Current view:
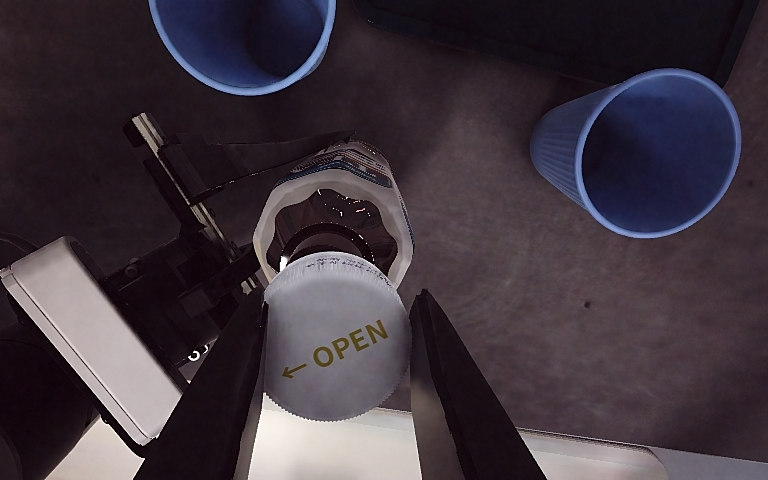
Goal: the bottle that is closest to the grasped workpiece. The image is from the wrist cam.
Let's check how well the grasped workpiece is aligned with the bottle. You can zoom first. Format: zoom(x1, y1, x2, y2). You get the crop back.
zoom(140, 160, 460, 480)
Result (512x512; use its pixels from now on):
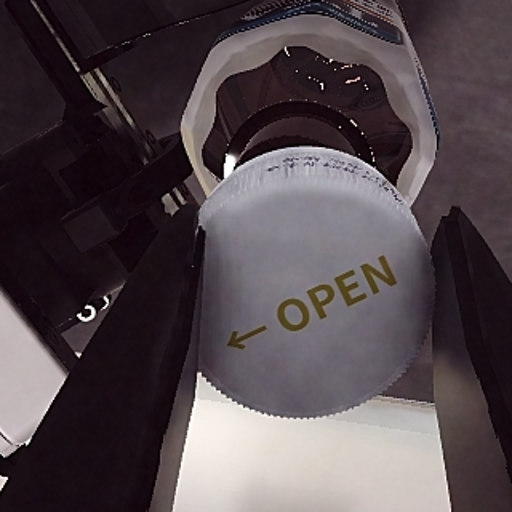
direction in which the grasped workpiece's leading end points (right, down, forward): [-0.14, -0.19, 0.97]
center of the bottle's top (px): [292, 198]
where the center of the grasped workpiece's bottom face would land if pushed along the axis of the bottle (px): [322, 166]
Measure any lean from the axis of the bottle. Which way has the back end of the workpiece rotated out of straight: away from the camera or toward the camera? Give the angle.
Toward the camera, 6°
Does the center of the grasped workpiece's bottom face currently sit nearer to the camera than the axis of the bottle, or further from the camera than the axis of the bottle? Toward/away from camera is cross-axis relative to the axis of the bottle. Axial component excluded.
nearer
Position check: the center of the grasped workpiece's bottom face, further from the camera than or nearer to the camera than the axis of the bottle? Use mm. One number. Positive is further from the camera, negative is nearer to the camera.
-7.5
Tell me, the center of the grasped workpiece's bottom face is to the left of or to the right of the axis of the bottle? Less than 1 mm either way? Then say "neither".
right
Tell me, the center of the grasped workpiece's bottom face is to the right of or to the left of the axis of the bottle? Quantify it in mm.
3.9 mm right
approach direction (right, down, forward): [-0.03, -0.26, 0.96]
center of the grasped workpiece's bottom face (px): [305, 255]
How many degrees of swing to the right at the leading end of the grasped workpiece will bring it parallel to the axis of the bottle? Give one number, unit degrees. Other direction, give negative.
5
